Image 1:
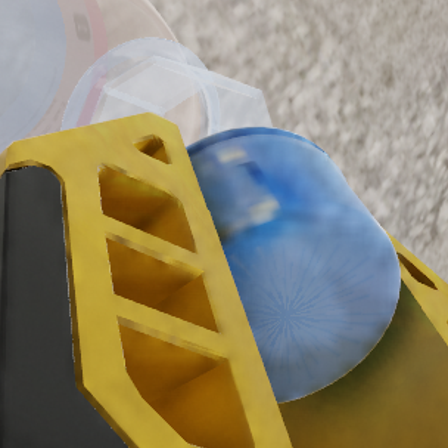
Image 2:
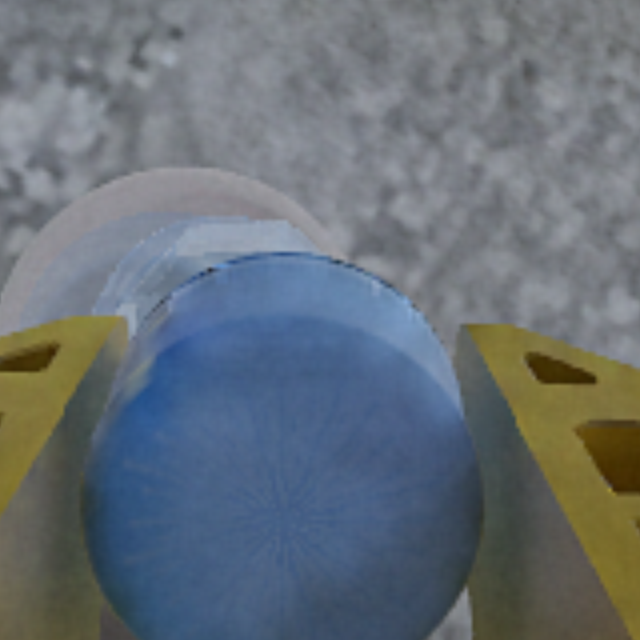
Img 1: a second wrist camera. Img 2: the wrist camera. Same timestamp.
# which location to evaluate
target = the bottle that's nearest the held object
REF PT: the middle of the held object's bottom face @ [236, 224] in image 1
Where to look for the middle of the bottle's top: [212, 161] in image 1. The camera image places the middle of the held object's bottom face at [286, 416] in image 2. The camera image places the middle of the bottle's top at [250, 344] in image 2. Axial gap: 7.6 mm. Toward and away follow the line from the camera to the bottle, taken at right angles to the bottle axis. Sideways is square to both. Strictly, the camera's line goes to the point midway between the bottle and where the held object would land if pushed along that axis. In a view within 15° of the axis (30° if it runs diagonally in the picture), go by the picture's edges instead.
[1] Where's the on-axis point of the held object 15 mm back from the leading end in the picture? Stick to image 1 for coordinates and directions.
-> [274, 294]
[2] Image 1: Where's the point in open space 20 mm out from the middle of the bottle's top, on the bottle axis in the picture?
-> [309, 203]
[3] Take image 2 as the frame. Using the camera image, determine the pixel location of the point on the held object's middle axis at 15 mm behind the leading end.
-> [283, 495]
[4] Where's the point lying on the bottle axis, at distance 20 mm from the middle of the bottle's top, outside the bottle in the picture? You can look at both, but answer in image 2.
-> [293, 339]
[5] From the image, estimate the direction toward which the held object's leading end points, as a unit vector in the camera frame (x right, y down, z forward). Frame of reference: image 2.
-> [-0.02, -0.15, 0.99]
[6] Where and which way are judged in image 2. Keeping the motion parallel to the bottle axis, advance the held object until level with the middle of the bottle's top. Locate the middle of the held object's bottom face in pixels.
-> [270, 412]
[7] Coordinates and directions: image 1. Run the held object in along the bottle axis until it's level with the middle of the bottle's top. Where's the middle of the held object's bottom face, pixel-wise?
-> [203, 207]
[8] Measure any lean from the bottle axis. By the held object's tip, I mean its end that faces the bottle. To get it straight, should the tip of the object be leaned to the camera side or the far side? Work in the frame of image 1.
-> Lean it 12.3° to the camera side.
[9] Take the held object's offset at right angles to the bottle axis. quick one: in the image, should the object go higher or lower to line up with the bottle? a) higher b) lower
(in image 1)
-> a
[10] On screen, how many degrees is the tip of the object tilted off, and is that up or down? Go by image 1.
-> 21.1°, up
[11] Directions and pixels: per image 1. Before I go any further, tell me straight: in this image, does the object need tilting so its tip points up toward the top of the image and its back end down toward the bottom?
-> No
